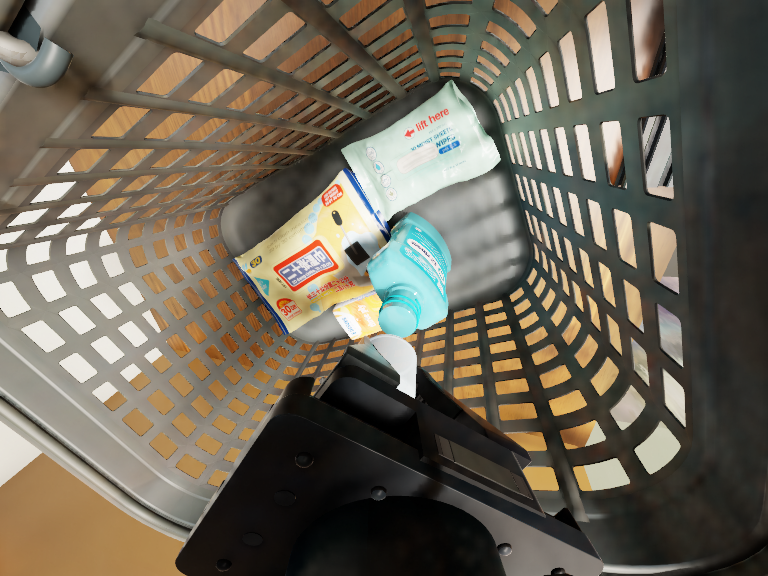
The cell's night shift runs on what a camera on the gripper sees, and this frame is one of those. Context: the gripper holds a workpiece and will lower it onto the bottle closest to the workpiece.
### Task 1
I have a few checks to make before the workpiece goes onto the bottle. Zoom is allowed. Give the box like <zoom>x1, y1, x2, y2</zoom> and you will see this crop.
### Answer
<zoom>350, 300, 470, 420</zoom>
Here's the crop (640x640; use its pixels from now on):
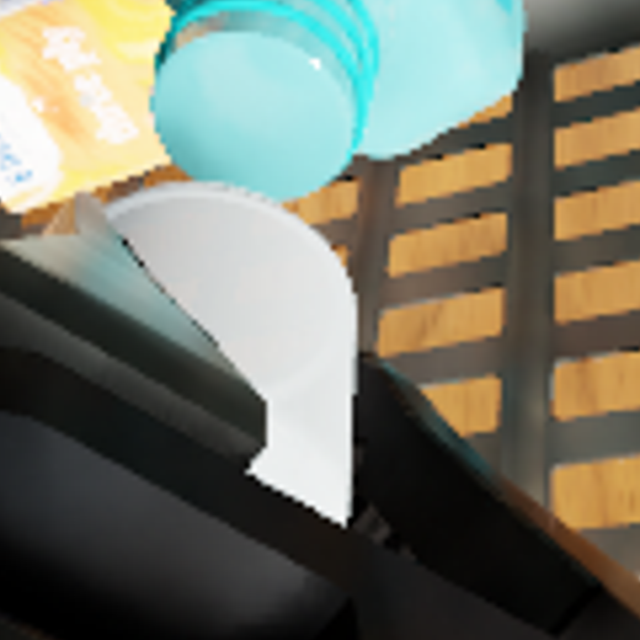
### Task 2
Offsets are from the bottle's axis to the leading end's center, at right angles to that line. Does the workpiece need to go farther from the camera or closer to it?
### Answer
Closer to the camera, by 5.6 mm.
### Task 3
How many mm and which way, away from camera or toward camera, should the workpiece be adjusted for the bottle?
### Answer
5.6 mm toward the camera.
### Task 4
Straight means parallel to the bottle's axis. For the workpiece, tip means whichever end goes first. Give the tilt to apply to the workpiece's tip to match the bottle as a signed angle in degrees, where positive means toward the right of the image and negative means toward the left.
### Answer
+8°
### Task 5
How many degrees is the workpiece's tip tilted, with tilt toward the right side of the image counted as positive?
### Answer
-8°
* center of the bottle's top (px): [248, 124]
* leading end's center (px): [203, 285]
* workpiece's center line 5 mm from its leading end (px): [200, 316]
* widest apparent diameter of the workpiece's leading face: 262 px
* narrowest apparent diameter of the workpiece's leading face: 196 px
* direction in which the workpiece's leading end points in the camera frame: [0.10, -0.49, 0.86]
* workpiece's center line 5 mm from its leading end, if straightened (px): [194, 315]
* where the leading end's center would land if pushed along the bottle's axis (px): [244, 160]
